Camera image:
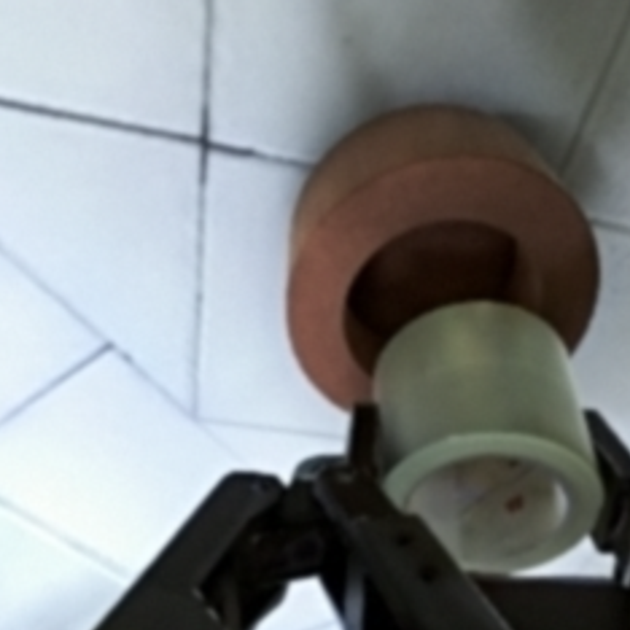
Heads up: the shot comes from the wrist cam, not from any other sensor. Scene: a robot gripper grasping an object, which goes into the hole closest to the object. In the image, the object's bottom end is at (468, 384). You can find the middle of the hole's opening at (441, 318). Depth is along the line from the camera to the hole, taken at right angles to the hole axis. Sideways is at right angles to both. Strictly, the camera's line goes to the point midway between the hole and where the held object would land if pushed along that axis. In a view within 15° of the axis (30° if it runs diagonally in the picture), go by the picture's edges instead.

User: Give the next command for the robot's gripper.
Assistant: Tilt the object's rear end 7 degrees right, pivoting on its leading end. Move the object 1.8 mm left and 18.3 mm to the near side. Then slide it straight in.
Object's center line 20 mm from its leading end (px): (474, 432)
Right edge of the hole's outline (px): (542, 283)
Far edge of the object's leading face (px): (488, 447)
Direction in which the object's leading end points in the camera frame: [0.05, -0.73, 0.68]
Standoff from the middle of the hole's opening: 10.1 mm
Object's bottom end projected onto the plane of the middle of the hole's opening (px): (462, 364)
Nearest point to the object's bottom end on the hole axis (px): (447, 337)
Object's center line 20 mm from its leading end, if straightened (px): (483, 429)
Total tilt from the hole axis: 7 degrees
